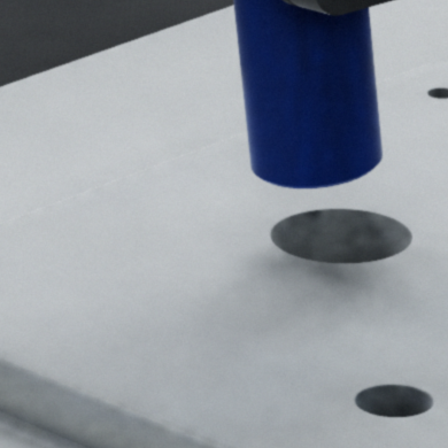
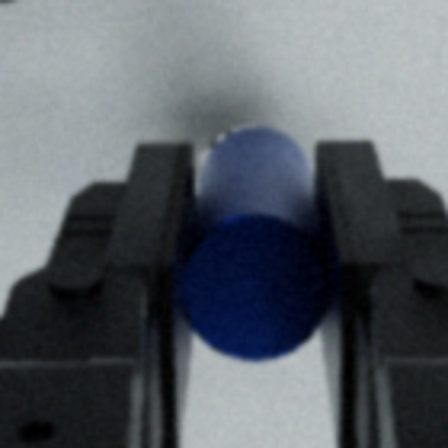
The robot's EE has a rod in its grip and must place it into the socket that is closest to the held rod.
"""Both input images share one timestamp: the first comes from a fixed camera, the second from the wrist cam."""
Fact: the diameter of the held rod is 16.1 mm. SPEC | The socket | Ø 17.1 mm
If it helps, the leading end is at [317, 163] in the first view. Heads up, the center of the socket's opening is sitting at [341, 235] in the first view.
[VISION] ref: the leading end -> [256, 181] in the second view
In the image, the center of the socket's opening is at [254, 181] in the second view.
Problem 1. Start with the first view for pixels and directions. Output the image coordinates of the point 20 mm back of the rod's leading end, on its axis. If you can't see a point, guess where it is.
[301, 11]
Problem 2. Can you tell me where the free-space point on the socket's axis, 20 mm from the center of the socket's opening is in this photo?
[344, 82]
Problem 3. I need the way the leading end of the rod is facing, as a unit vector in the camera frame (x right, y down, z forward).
[0.09, 0.91, 0.42]
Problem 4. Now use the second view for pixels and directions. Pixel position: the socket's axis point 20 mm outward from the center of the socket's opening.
[243, 228]
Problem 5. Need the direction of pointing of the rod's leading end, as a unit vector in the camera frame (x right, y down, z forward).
[0.03, -0.12, 0.99]
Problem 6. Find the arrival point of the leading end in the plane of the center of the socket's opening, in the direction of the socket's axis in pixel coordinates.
[261, 159]
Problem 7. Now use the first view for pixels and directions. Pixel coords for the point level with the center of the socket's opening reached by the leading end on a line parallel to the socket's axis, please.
[315, 240]
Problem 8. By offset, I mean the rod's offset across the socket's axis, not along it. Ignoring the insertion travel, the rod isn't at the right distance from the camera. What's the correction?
Move it farther from the camera.
